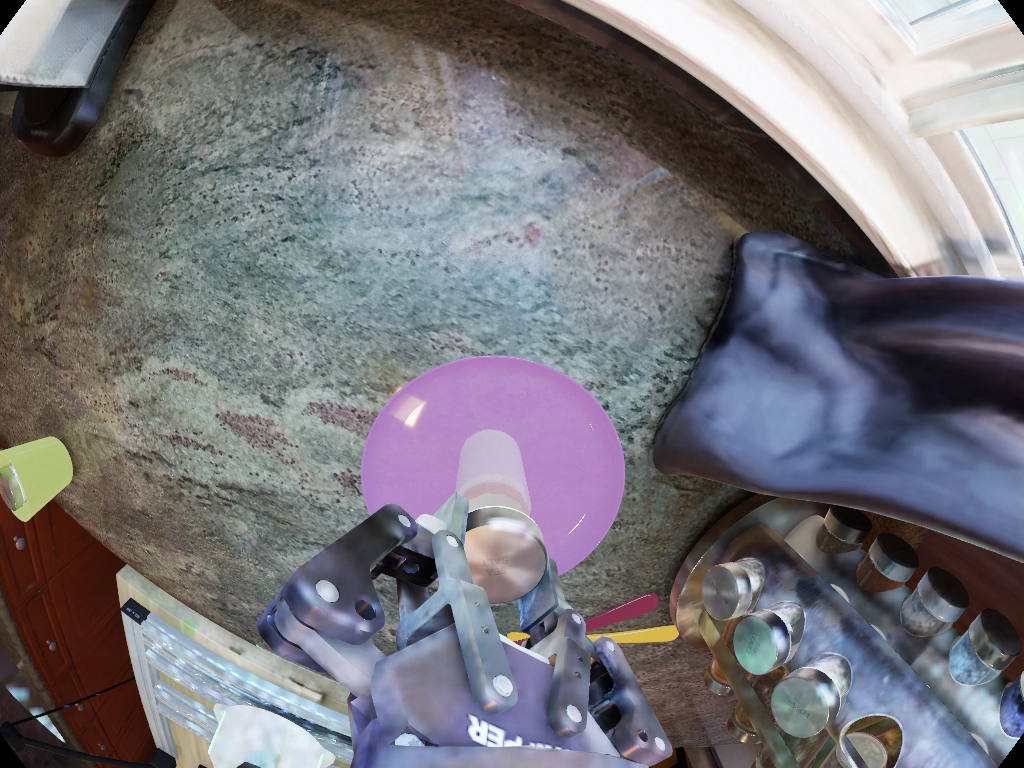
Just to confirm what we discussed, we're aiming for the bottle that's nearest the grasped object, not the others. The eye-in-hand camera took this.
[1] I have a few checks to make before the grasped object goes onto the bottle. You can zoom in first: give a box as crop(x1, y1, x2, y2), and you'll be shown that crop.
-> crop(410, 420, 590, 600)
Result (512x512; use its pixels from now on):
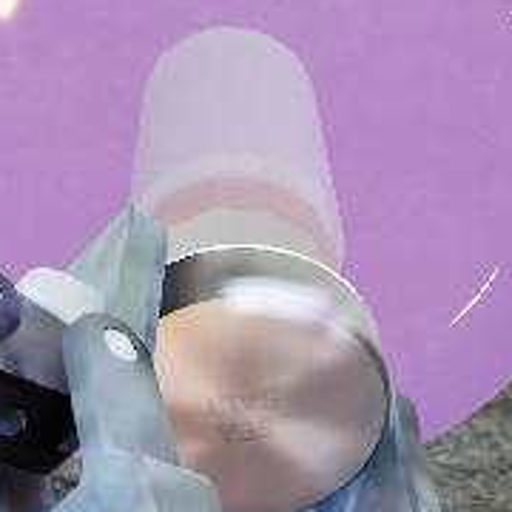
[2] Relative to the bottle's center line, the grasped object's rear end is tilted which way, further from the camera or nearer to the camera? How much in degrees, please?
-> nearer, 1 deg
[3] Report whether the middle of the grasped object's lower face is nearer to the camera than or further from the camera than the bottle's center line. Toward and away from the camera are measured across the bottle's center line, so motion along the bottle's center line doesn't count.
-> nearer
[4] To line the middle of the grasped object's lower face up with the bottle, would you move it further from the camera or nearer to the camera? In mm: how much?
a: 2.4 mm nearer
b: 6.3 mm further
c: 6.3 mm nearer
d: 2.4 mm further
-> b
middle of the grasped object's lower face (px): (239, 364)
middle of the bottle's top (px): (235, 292)
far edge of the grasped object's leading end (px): (244, 472)
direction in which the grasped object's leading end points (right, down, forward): [-0.08, -0.21, 0.97]
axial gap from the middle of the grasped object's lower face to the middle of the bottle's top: 32.1 mm
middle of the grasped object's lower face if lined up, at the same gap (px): (239, 396)
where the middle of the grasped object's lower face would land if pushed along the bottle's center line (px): (236, 263)
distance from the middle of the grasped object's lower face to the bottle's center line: 6.3 mm
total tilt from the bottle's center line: 2 deg
